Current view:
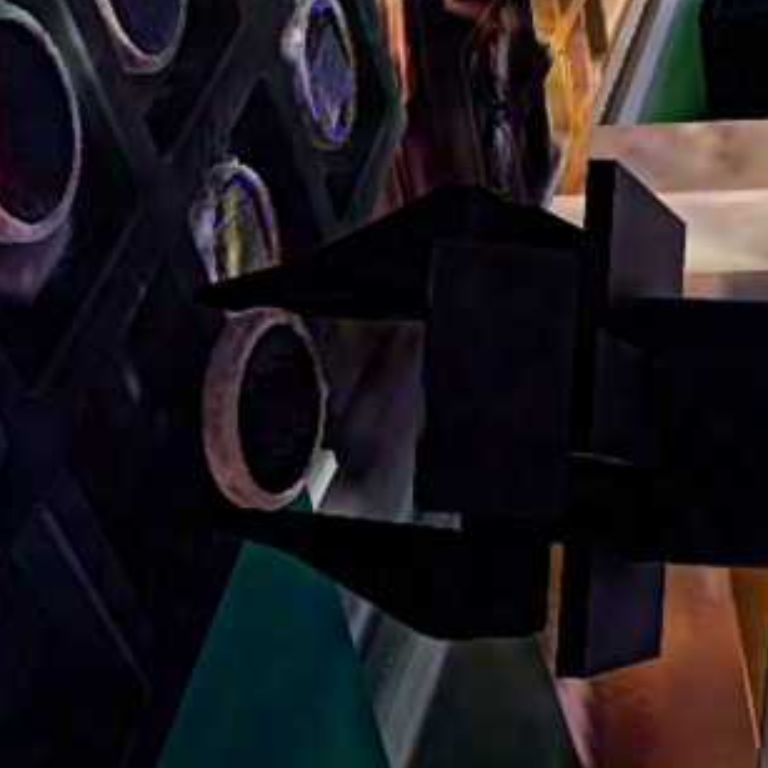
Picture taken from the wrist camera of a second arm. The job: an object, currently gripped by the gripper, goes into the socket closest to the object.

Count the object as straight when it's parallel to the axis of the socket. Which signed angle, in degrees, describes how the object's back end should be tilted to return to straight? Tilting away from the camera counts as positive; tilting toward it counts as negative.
+5°
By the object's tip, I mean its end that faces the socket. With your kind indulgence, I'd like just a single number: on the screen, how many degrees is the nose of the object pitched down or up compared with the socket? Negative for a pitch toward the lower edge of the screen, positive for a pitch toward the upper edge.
+4°
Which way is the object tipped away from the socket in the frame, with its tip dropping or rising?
rising
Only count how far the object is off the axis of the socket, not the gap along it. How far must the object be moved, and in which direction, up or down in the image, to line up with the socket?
9.1 mm down
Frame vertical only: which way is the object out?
Toward the top
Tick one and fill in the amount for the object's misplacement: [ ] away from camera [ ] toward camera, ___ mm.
Away from camera, 5.4 mm
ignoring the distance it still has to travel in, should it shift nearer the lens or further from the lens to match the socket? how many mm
nearer the lens, 5.4 mm
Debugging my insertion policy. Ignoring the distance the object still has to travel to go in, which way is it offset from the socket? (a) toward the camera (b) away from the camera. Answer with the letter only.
b
